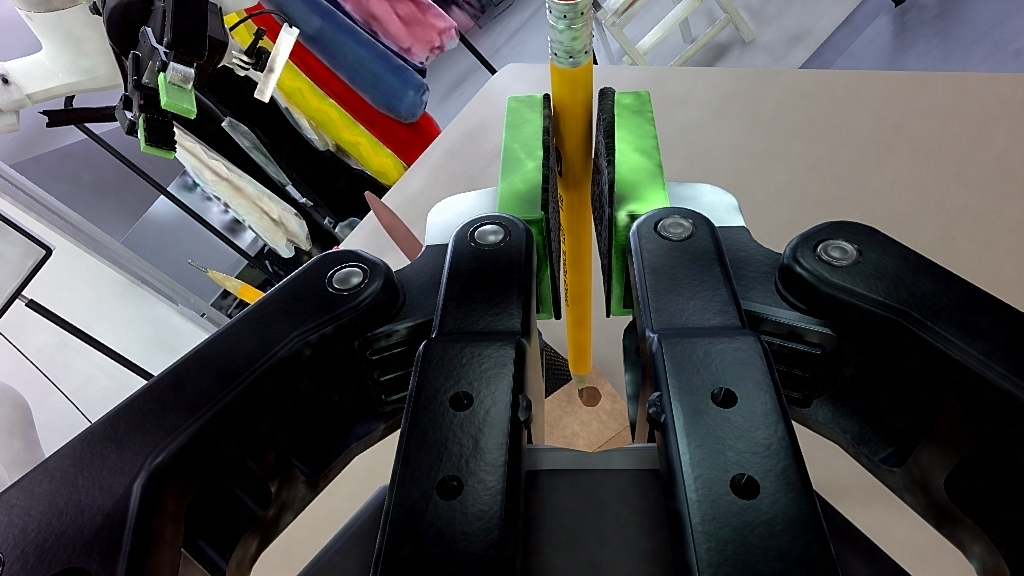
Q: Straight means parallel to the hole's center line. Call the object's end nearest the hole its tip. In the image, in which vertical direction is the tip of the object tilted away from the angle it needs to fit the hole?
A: Down
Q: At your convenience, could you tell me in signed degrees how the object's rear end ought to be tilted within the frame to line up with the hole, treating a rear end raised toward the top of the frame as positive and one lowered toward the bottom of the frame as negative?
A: -9°
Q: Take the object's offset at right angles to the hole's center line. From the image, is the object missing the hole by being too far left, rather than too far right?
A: Yes
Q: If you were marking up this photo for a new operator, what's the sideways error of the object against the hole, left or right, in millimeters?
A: Left, 3.4 mm
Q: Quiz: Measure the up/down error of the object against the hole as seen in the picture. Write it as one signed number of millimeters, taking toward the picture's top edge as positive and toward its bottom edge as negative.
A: -1.6 mm
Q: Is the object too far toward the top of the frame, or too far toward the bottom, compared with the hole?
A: Too far toward the bottom
